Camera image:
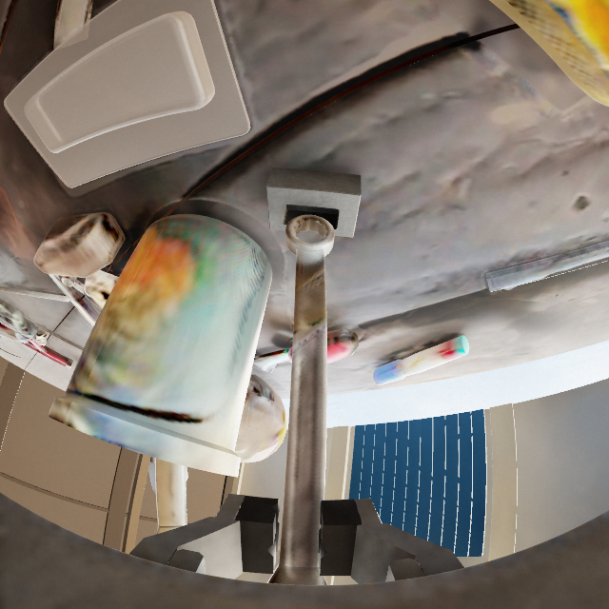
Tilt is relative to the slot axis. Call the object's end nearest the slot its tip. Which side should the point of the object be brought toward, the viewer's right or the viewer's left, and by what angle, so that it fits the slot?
The viewer's right, 5°

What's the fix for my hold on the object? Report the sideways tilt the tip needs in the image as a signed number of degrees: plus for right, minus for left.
5°
